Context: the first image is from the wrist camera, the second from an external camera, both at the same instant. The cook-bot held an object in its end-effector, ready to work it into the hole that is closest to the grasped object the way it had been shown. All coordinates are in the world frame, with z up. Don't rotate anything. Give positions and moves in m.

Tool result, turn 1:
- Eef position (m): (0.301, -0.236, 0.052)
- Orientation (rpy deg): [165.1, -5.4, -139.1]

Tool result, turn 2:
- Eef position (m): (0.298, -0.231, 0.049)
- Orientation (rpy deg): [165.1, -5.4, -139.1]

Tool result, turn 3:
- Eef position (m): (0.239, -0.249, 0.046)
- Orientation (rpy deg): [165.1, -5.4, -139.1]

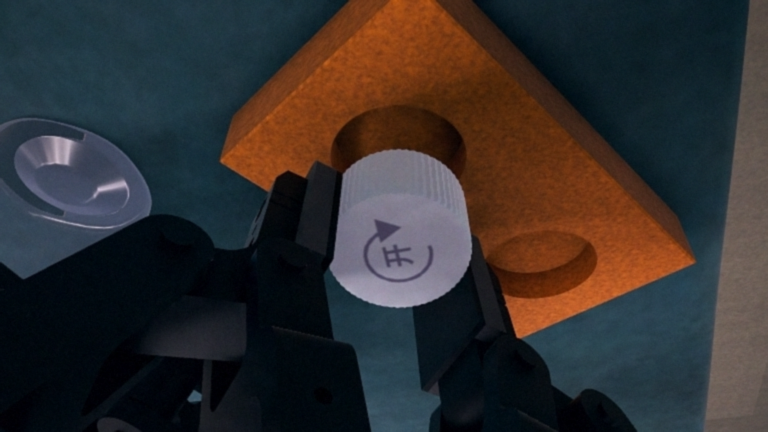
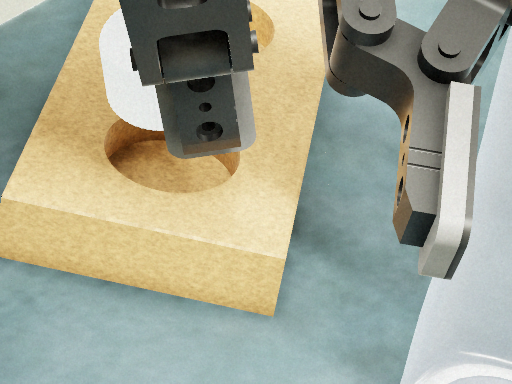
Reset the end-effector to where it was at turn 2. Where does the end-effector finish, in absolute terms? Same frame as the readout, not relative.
(0.298, -0.231, 0.049)
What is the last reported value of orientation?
[165.1, -5.4, -139.1]
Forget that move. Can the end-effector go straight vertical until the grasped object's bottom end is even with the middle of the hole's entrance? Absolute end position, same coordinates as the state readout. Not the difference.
(0.239, -0.249, 0.025)
